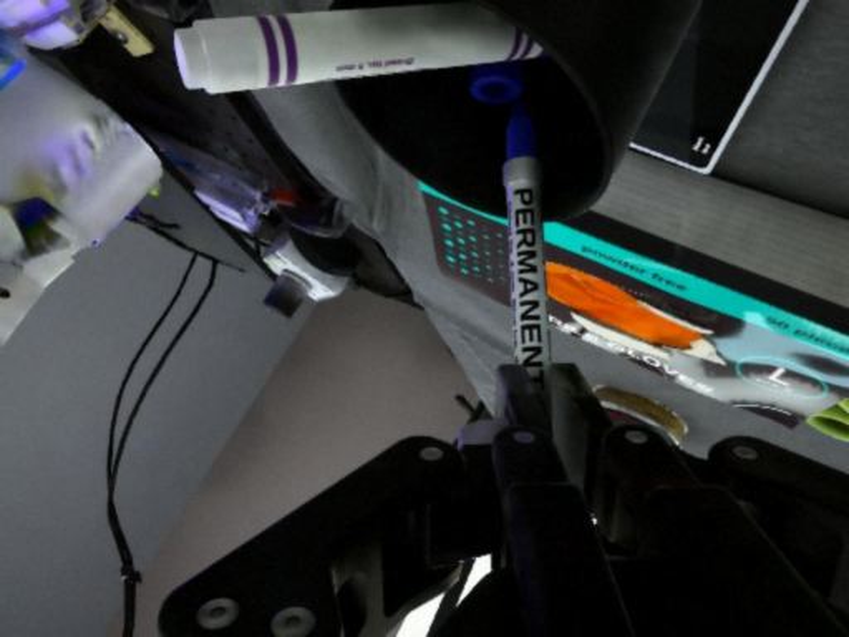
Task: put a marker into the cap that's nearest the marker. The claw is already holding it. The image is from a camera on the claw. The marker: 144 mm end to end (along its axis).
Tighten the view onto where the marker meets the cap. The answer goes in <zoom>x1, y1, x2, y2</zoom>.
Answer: <zoom>430, 20, 600, 190</zoom>
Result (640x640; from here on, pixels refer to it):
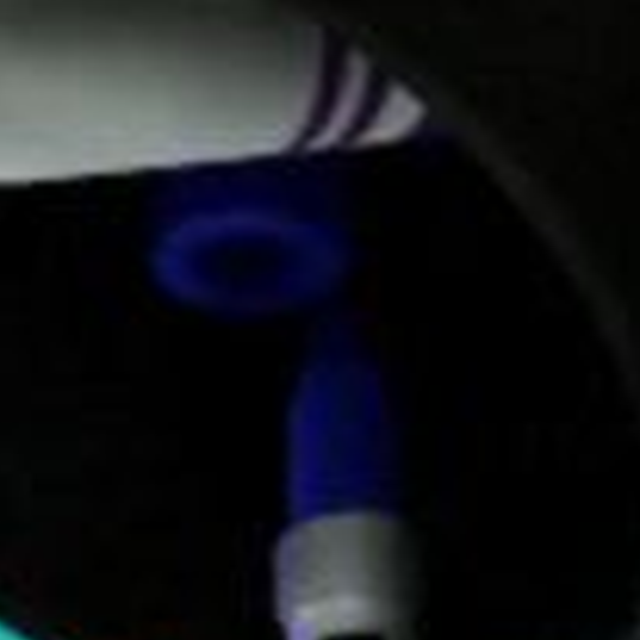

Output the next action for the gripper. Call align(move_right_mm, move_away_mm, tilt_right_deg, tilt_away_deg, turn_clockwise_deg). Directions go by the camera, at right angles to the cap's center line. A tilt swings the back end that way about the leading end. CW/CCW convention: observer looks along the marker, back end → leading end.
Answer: align(-7.4, 1.1, -5, 6, 0)
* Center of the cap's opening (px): [245, 266]
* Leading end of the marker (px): [334, 299]
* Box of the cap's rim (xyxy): [188, 235, 304, 296]
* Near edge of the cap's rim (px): [246, 235]
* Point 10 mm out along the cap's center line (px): [238, 379]
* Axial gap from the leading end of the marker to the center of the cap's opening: 3.3 mm
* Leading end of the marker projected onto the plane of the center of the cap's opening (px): [336, 261]
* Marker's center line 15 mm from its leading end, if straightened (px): [325, 471]
